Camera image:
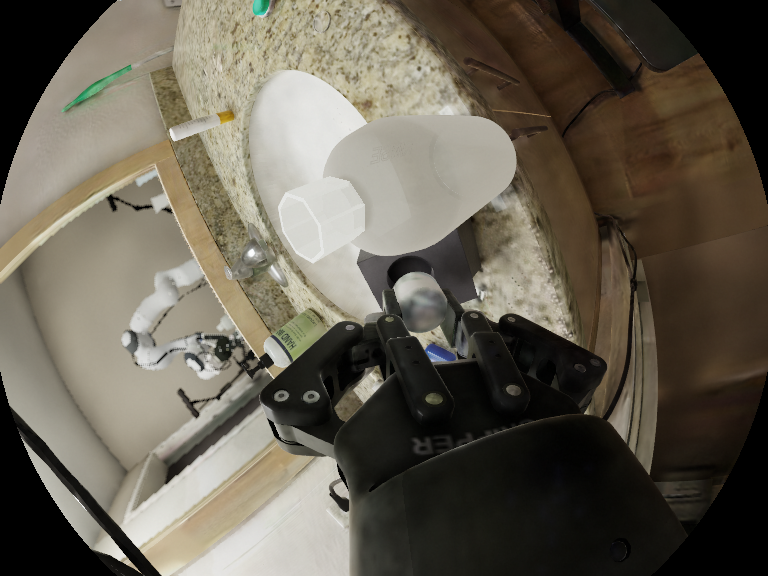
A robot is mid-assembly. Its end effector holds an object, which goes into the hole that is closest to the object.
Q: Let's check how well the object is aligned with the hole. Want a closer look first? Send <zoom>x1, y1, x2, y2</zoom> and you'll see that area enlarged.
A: <zoom>350, 230, 460, 340</zoom>
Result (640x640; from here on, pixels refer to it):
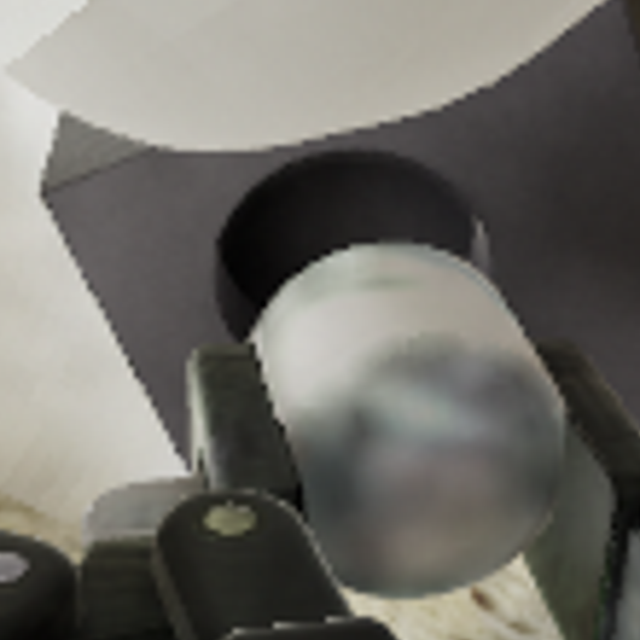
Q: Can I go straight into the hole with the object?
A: No. Swing the object's tail end 7.1° left and 4.2° farther from the camera, pivoting on its leading end. Shift the object 2.2 mm left and 1.2 mm closer to the camera. Then guide it straight in.
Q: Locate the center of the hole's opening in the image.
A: (351, 276)
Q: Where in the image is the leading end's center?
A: (382, 374)
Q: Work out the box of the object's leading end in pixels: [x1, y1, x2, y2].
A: [243, 243, 519, 495]
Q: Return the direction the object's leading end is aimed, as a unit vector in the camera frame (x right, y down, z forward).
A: [-0.08, -0.43, 0.90]
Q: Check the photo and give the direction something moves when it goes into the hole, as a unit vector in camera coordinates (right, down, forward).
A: [0.03, -0.51, 0.86]
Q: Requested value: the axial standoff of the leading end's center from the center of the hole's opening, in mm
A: 20.4
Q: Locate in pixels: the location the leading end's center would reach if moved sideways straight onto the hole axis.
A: (361, 366)
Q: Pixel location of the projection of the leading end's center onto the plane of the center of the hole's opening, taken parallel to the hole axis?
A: (370, 283)
